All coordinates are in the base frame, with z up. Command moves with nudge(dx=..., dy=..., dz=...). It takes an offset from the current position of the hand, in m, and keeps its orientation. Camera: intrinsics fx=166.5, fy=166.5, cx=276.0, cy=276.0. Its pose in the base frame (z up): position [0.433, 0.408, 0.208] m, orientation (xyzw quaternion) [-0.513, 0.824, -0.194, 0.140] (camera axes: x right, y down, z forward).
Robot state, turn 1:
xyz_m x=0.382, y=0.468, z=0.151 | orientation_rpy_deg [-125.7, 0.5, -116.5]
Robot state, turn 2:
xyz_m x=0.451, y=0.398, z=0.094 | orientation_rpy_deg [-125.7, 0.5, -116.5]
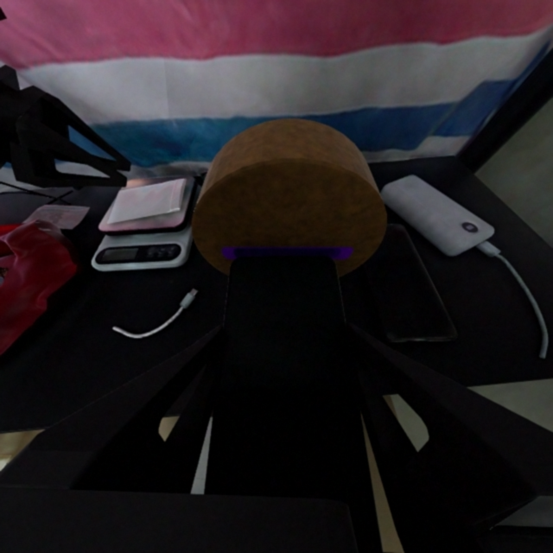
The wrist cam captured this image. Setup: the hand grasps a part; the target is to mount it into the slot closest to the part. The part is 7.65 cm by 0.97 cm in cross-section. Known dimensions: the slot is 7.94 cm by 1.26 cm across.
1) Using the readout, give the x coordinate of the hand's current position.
0.451
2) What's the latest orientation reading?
[-125.7, 0.5, -116.5]
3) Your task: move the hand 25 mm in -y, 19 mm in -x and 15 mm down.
nudge(dx=-0.019, dy=-0.025, dz=-0.015)
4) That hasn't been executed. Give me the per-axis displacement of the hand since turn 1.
x=0.069, y=-0.070, z=-0.057
